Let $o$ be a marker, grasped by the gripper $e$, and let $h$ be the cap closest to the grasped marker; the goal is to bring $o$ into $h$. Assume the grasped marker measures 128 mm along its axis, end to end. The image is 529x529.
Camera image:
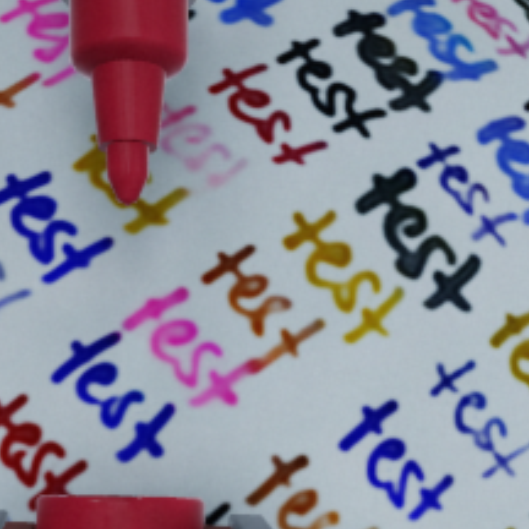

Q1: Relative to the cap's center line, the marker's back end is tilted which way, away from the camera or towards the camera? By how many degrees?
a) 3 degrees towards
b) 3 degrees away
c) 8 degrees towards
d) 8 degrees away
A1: c
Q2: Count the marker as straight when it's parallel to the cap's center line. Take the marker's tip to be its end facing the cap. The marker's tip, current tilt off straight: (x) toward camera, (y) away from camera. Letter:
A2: y
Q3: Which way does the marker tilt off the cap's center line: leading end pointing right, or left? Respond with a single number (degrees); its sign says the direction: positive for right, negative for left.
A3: +1
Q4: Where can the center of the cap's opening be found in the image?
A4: [120, 496]
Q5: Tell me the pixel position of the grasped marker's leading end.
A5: [127, 206]
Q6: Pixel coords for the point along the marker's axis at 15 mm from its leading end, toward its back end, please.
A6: [128, 81]
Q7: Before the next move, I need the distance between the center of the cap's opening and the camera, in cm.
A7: 7.3 cm
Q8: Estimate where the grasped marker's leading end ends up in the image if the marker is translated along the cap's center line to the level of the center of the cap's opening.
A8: [121, 496]
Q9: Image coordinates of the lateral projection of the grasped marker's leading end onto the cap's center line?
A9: [126, 191]
